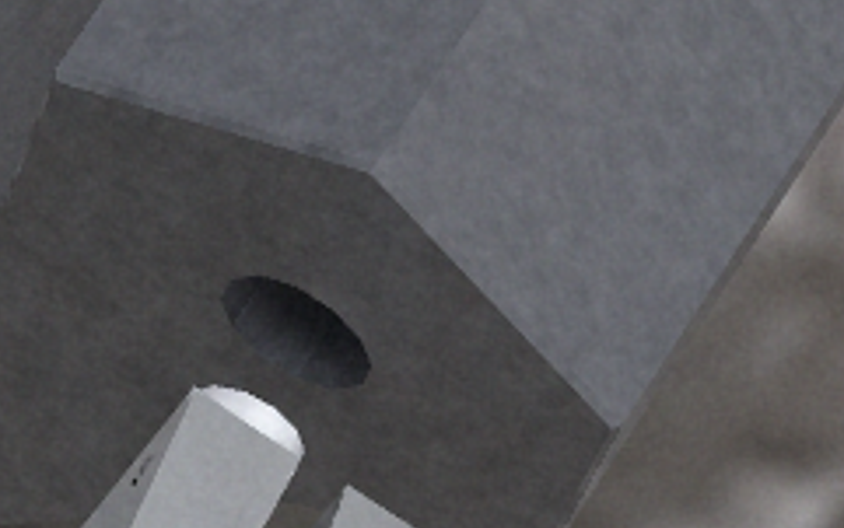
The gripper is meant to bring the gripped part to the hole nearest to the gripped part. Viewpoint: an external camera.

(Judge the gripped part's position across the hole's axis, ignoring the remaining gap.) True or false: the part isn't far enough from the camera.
True
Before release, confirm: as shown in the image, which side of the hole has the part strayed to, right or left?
Right
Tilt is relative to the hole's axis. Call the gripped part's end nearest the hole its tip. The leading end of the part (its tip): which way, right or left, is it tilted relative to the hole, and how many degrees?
Left, 4°
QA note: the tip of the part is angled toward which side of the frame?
Left
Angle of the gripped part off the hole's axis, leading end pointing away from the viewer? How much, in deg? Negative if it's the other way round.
5
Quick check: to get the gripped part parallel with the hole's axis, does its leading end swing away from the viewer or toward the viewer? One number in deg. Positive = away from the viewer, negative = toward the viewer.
-5
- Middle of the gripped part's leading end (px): (244, 429)
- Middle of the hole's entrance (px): (295, 332)
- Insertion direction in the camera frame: [0.52, -0.75, 0.41]
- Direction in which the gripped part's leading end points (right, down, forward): [0.45, -0.75, 0.49]
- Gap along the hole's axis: 9 mm
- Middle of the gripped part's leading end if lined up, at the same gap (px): (228, 431)
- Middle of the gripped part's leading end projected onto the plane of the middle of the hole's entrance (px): (311, 330)
